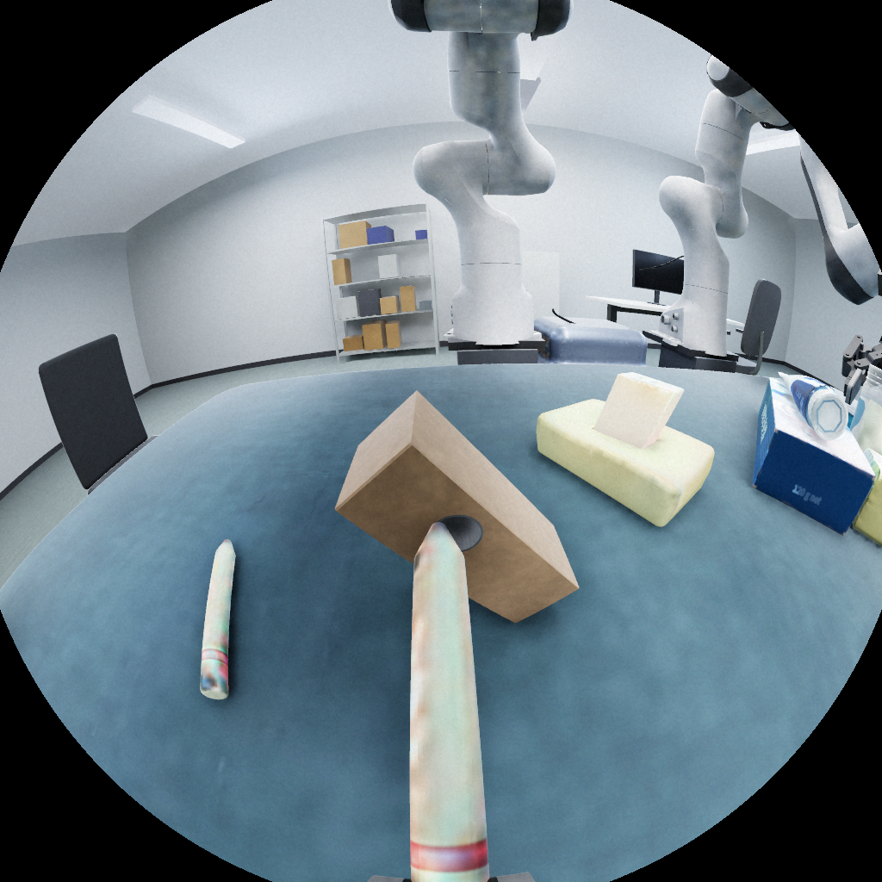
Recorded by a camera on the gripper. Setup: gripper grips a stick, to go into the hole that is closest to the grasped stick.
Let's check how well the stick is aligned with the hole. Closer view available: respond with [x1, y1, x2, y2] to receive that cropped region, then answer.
[310, 390, 610, 690]
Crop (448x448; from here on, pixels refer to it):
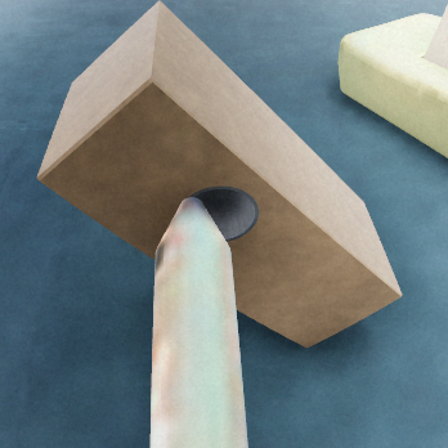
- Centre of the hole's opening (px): (218, 216)
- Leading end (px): (191, 203)
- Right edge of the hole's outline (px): (255, 213)
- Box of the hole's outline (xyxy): [182, 189, 255, 240]
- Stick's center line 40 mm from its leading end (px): (198, 429)
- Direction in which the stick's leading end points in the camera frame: [-0.03, -0.55, 0.84]
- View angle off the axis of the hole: 45°
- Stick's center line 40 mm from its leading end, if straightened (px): (200, 421)
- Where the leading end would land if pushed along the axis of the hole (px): (191, 194)

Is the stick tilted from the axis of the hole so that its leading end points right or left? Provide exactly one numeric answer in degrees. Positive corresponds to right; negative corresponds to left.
+1

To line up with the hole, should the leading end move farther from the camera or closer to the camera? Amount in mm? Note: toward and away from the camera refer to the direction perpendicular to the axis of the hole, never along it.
Farther, 5.9 mm

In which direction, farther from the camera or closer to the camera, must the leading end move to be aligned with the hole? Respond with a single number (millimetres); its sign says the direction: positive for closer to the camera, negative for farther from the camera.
-5.9

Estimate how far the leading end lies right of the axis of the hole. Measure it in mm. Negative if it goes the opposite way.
-4.7

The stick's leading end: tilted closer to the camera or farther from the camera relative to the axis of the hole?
Closer

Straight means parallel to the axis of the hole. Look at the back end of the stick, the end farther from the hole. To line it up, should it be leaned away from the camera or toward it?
Toward it
